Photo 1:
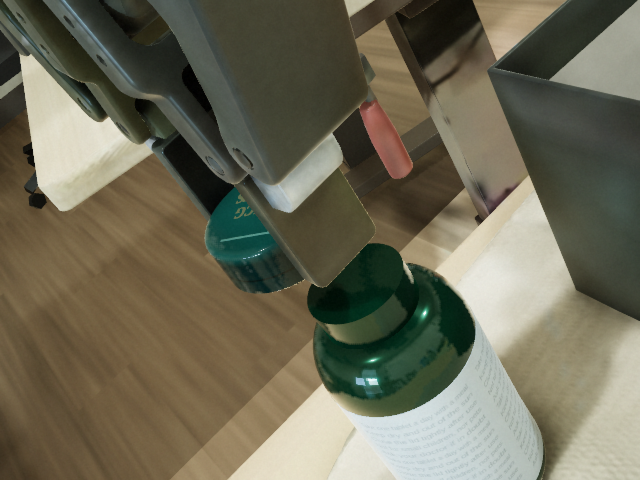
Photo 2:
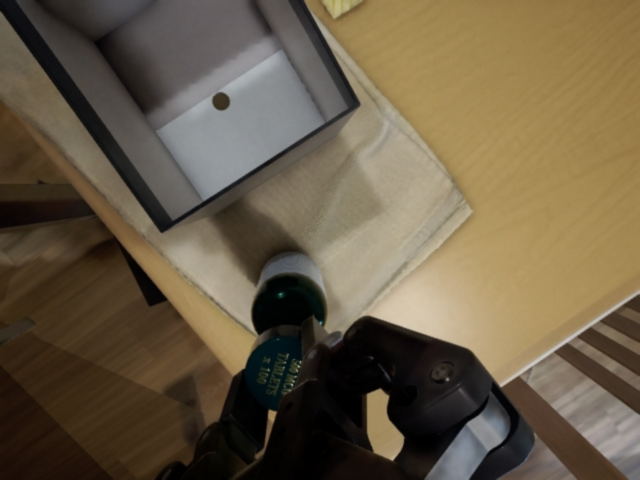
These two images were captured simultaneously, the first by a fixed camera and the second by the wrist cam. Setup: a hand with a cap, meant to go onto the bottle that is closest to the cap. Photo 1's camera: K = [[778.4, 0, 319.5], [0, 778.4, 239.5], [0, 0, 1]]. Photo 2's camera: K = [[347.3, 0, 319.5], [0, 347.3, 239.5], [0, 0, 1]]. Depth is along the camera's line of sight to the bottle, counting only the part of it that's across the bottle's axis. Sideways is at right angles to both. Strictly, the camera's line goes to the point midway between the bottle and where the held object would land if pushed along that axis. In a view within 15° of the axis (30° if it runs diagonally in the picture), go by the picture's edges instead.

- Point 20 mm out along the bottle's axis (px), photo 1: (322, 233)
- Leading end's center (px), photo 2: (287, 361)
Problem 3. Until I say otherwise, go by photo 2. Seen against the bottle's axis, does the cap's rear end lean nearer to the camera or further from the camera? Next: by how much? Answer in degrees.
Further, 0.7°
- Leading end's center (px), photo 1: (292, 239)
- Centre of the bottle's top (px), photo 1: (354, 282)
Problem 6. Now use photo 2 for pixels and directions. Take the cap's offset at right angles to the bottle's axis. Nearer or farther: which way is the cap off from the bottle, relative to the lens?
Farther
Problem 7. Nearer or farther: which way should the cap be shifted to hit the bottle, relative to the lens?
Nearer
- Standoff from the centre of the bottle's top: 21.7 mm
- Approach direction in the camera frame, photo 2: [-0.07, -0.16, 0.98]
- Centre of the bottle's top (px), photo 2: (289, 328)
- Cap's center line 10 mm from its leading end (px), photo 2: (286, 371)
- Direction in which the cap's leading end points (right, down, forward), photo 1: [0.47, 0.69, 0.55]
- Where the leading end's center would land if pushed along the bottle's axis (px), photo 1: (328, 291)
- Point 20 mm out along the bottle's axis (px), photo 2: (288, 344)
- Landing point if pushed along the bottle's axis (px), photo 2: (288, 342)
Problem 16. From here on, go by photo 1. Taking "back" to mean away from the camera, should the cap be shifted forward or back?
forward
